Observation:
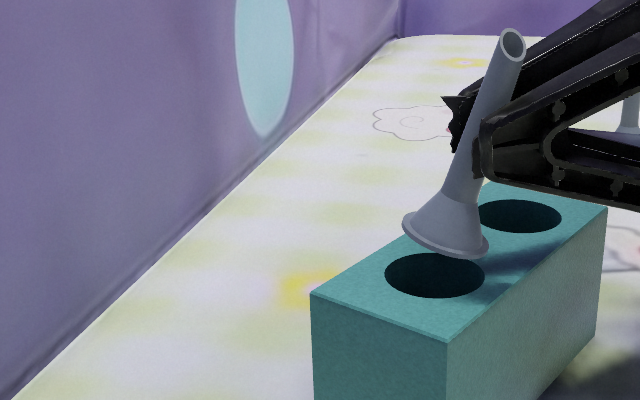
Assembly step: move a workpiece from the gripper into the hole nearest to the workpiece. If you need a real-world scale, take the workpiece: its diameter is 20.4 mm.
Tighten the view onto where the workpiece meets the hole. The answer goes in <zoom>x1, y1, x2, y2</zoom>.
<zoom>250, 0, 640, 390</zoom>
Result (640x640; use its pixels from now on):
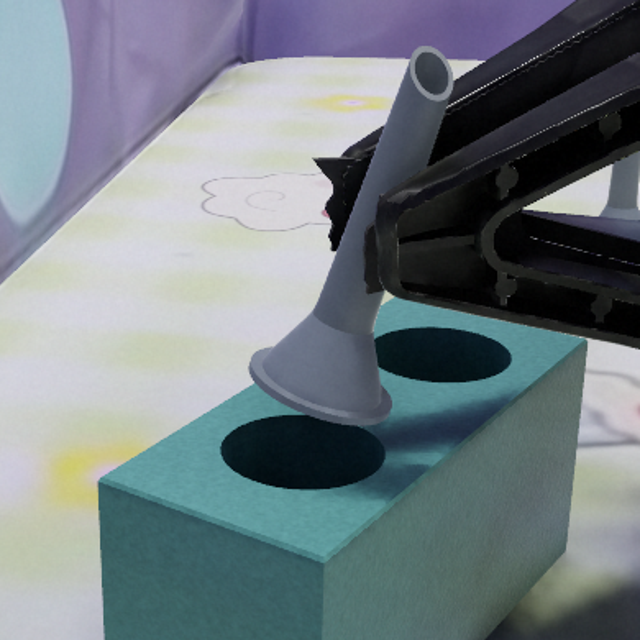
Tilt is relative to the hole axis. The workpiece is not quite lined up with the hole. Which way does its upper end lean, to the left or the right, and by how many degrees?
To the right, 17°
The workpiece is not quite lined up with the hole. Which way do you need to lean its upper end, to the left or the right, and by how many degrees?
To the left, 17°
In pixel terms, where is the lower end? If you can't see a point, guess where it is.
(318, 387)
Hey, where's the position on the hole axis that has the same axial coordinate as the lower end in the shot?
(303, 385)
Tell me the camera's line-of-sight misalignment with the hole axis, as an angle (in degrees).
63°
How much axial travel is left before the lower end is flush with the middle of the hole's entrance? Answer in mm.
10.2 mm
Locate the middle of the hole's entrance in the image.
(302, 450)
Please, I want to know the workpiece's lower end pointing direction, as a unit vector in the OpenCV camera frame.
[-0.25, 0.89, 0.39]
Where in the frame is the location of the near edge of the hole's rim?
(300, 489)
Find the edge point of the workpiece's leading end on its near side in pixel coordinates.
(318, 419)
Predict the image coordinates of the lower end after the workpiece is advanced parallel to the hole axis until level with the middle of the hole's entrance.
(317, 453)
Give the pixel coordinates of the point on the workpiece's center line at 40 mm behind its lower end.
(416, 115)
